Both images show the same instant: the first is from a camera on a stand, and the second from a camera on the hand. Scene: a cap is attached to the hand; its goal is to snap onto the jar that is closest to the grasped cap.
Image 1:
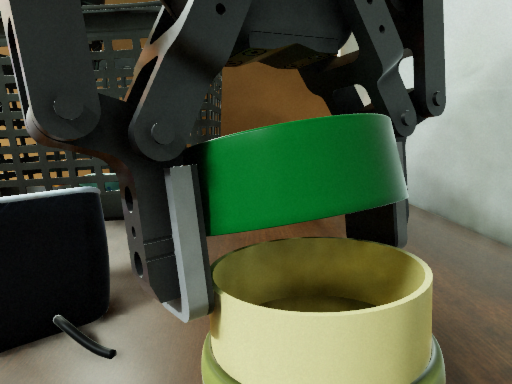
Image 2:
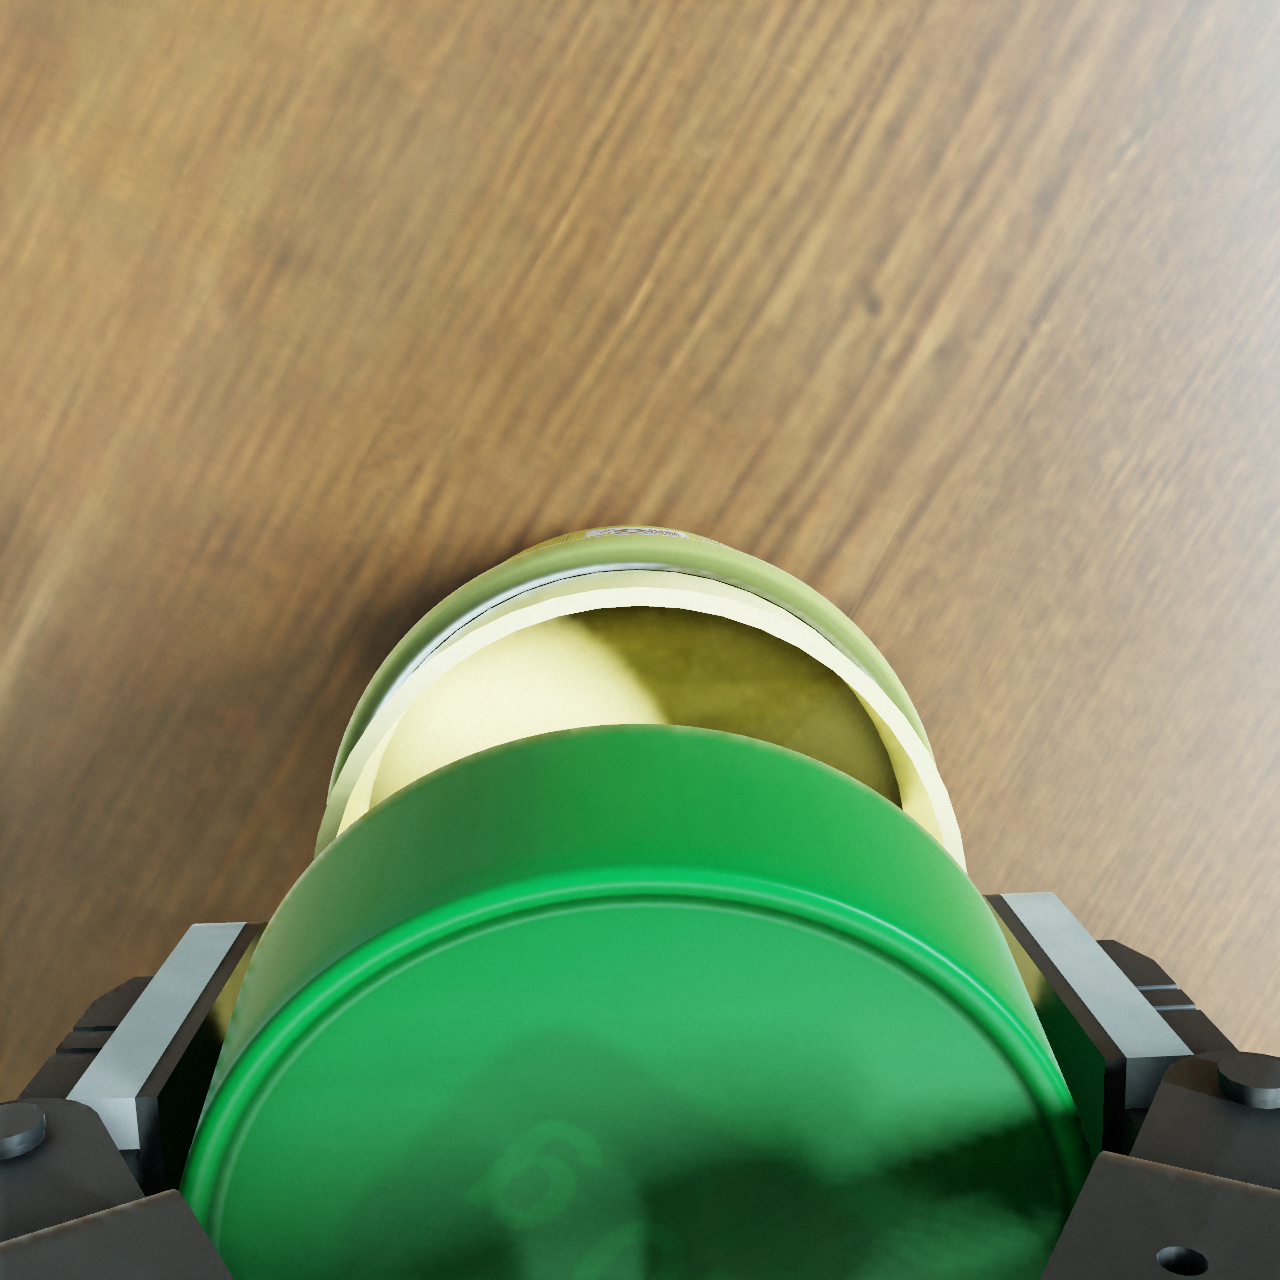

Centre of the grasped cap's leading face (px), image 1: [290, 215]
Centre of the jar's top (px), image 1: [314, 265]
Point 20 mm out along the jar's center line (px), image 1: [312, 196]
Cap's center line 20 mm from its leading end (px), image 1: [279, 151]
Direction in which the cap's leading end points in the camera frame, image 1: [0.18, 0.98, -0.02]
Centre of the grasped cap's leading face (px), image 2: [632, 1092]
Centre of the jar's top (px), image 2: [639, 915]
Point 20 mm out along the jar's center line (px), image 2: [644, 990]
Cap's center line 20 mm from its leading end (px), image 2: [640, 1258]
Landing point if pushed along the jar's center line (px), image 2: [630, 1036]
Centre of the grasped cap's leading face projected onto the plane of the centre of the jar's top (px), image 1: [292, 255]
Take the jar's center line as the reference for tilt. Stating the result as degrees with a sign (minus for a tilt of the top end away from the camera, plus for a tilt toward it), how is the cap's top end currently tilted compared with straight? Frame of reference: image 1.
-9°
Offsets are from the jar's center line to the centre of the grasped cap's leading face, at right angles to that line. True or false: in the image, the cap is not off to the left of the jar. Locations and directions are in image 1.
False
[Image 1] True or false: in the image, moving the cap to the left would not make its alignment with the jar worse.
False
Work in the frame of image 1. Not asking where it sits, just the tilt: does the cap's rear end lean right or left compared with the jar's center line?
Left
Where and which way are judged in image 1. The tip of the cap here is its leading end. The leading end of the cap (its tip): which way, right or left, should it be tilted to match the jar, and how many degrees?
Left, 8°
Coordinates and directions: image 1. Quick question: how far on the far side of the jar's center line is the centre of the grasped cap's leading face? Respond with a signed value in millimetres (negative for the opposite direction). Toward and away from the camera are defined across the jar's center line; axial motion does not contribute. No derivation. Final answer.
+10
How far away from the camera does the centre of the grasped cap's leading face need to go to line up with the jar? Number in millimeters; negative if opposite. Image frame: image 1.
-10
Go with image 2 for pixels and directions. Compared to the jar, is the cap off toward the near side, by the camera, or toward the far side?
Toward the far side, 12 mm.
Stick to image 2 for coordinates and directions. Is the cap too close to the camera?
No.
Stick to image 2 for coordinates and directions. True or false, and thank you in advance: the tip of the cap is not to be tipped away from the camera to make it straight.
False
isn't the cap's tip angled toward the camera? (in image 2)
yes
